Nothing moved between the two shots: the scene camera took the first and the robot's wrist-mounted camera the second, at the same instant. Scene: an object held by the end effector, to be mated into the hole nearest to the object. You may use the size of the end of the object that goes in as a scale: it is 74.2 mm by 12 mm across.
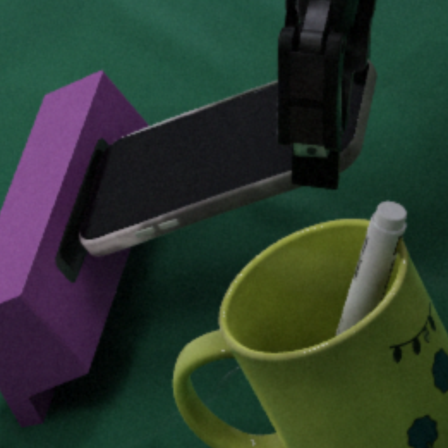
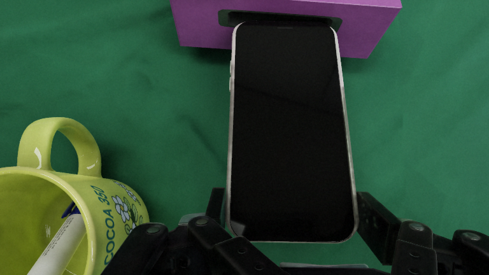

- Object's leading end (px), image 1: [93, 202]
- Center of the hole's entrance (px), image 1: [87, 210]
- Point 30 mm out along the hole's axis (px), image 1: [137, 188]
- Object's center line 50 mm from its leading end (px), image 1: [183, 171]
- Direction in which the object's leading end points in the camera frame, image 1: [-0.83, 0.30, 0.47]
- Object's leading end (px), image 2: [283, 25]
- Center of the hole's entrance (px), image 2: [279, 22]
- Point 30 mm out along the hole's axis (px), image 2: [279, 54]
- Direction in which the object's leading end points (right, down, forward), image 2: [0.02, -0.94, 0.33]
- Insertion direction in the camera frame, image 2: [0.04, -0.91, 0.41]
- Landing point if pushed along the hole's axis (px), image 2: [283, 22]
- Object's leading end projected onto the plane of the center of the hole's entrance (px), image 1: [88, 204]
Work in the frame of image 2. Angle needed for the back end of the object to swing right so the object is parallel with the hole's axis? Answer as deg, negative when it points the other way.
-1
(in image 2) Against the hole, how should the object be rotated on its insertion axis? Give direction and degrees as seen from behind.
Clockwise 2°
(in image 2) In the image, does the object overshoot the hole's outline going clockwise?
No.
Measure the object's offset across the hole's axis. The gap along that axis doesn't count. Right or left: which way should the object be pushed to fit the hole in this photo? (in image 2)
It should be pushed to the left.
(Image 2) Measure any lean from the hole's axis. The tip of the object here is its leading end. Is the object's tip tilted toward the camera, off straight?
Yes.
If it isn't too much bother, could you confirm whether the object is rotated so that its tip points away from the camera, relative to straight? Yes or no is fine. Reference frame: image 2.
No
